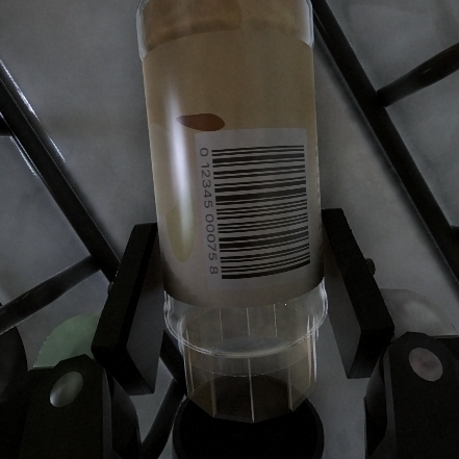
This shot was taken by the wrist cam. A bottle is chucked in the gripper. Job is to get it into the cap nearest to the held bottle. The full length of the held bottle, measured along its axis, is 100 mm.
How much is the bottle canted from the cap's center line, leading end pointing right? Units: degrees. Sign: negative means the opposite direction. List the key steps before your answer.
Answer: Leading end at (250, 369)
50 mm back along its center line: (238, 199)
If it were straight, that would be at (255, 199)
The difference has a component of 16.7 px left
At about 3.58 px/mm, that's 16.7 / 3.58 = 4.7 mm
Its tail end leans asin(4.7 / 50) = 5° that way, so its leading end points right
Answer: 5

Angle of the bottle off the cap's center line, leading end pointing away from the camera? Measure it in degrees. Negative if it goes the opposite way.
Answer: 1

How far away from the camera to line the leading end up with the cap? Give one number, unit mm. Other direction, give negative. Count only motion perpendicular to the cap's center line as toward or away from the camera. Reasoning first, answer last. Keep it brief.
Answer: Leading end at (250, 369), cap at (248, 420)
Gap along the axis ≈ 15.6 mm
Pushed straight in, it lands at (249, 419)
Its miss has a component of 0.4 px away from the camera
Scale that way ≈ 2.71 px/mm
Offset = 0.4 / 2.71 = 0.1 mm
Answer: -0.1
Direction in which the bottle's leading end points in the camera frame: [0.07, 0.99, 0.09]
